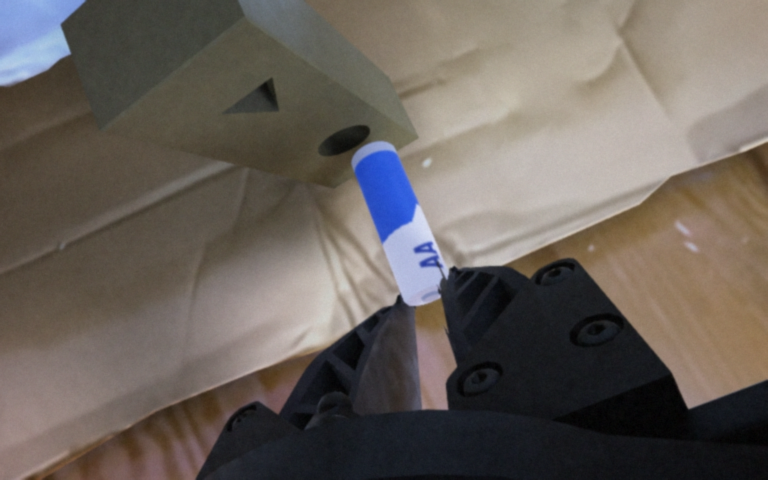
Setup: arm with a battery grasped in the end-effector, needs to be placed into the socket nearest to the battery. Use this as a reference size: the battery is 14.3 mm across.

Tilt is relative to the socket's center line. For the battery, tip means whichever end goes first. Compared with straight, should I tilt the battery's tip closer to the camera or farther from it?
Closer to the camera.
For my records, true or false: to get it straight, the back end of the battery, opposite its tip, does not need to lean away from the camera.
False
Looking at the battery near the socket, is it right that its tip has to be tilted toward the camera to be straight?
Yes
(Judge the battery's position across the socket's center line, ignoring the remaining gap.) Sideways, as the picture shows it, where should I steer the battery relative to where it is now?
Further left
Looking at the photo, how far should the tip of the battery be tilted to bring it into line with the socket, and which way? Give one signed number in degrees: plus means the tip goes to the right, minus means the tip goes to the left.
-3°
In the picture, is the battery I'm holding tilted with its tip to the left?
No
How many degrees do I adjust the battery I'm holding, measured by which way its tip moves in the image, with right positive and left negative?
-3°
